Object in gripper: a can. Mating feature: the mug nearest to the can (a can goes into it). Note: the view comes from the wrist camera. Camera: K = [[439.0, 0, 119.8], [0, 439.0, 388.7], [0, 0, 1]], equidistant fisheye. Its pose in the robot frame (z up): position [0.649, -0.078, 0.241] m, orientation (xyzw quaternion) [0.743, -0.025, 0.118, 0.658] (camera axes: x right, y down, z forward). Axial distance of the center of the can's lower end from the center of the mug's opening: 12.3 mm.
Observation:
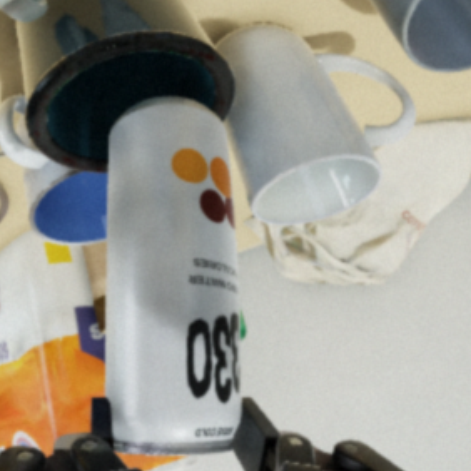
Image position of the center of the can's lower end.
(167, 125)
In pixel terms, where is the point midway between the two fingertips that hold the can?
(170, 418)
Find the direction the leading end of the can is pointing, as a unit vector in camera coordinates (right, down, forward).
[-0.01, -1.00, 0.06]
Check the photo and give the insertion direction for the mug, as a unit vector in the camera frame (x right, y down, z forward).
[-0.21, -0.97, 0.11]
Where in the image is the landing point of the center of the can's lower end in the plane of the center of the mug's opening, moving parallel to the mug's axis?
(160, 107)
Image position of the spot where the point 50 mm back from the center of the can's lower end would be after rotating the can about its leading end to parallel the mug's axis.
(196, 213)
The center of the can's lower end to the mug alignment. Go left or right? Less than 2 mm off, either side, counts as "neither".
Left
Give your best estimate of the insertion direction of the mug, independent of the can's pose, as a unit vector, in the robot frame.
[0.00, 0.00, -1.00]
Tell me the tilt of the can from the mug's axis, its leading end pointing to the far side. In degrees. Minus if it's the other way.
0
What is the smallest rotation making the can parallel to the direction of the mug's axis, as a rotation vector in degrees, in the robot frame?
[-4, 11, 0]
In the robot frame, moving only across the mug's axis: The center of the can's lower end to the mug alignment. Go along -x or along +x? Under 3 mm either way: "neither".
-x
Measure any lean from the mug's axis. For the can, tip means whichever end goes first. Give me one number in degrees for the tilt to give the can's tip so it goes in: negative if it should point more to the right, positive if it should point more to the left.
+12°
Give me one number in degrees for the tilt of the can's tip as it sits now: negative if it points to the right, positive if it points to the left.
-12°
